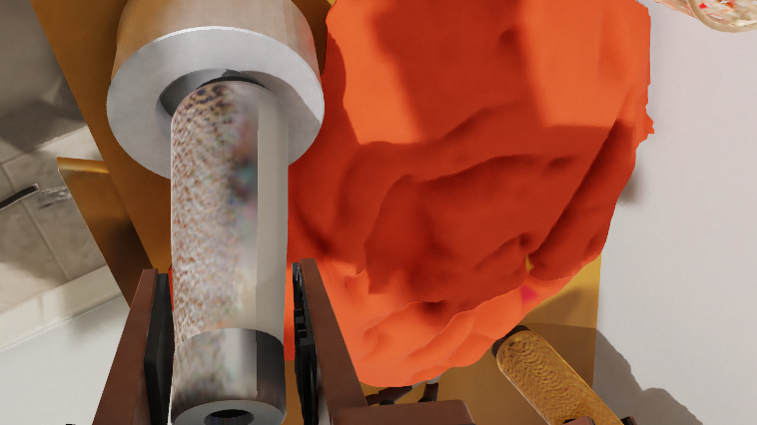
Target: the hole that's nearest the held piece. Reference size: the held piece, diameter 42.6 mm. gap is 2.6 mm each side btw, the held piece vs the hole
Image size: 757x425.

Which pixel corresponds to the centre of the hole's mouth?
(216, 115)
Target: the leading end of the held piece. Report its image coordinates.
(229, 105)
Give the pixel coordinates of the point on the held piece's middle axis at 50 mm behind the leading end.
(230, 218)
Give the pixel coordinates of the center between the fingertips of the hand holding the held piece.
(231, 303)
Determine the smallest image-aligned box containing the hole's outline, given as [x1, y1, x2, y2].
[154, 68, 276, 157]
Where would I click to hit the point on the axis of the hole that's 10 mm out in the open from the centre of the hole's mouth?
(216, 133)
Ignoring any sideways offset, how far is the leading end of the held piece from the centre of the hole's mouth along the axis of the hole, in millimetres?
5.3 mm
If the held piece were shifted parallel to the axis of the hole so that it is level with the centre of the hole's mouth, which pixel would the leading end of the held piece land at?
(229, 96)
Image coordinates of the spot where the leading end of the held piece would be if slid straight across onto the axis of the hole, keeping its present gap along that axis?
(216, 125)
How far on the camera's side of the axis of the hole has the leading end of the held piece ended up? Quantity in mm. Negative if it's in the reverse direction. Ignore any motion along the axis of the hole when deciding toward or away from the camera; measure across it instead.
10.1
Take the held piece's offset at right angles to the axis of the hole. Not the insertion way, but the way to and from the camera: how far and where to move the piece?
10.1 mm farther from the camera
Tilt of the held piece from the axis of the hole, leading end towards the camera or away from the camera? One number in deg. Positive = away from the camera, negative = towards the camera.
-4
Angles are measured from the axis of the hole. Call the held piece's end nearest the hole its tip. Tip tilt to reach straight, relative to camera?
4° away from the camera.
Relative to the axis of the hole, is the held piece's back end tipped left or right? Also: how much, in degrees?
0 degrees
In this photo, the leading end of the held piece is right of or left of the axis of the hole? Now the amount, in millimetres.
right, 5.2 mm
